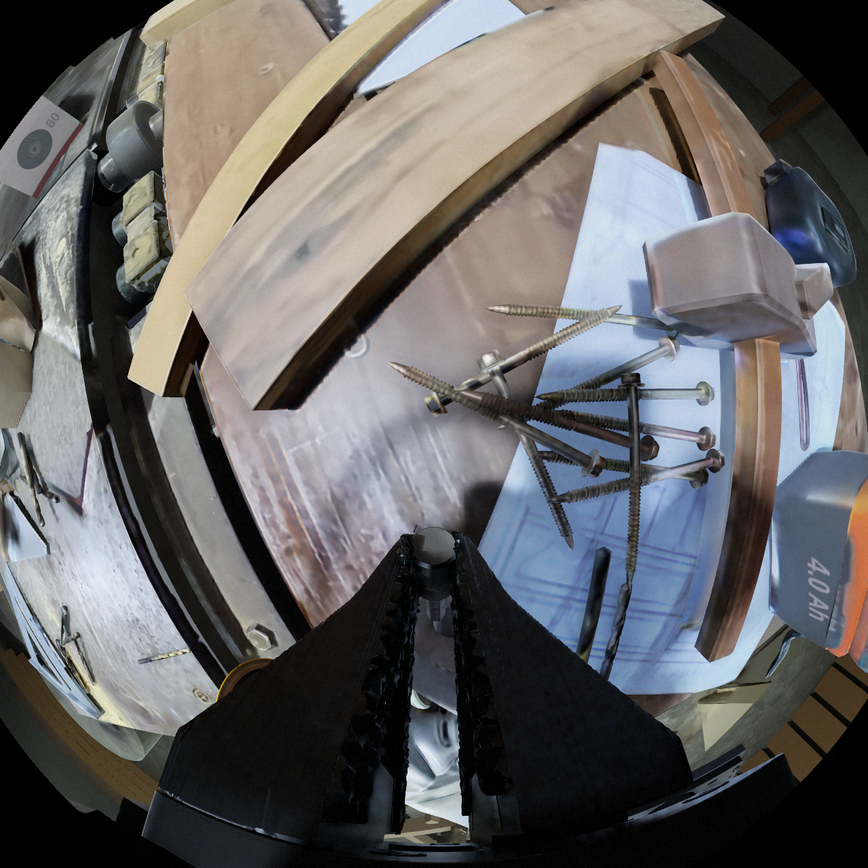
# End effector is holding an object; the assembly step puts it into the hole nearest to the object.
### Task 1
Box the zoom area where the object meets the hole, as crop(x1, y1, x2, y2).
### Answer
crop(340, 470, 540, 670)
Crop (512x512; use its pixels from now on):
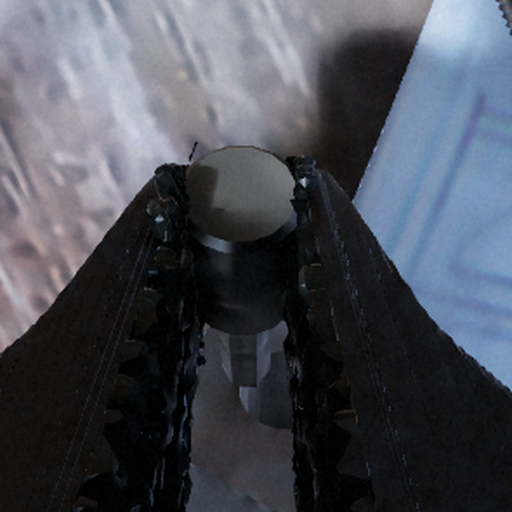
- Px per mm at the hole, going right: 7.3
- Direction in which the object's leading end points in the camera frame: [0.02, 0.77, 0.64]
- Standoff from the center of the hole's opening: 3 mm
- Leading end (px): x=246, y=369
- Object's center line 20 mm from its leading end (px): x=244, y=310
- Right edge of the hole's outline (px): x=336, y=389

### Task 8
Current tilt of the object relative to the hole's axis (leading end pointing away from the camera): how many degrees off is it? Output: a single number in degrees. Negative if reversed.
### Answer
+12

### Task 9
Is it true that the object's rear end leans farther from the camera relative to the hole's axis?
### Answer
No
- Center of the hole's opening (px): x=287, y=389
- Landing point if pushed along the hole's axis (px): x=246, y=379

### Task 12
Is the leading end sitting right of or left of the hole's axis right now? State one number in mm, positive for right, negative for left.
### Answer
-6

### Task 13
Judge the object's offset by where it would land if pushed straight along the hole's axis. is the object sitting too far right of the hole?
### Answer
no

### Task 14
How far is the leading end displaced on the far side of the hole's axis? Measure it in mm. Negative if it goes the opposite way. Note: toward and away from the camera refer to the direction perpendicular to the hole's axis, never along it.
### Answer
+1

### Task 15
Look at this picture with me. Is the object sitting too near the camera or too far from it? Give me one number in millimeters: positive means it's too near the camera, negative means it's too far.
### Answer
-1 mm
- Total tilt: 12 degrees
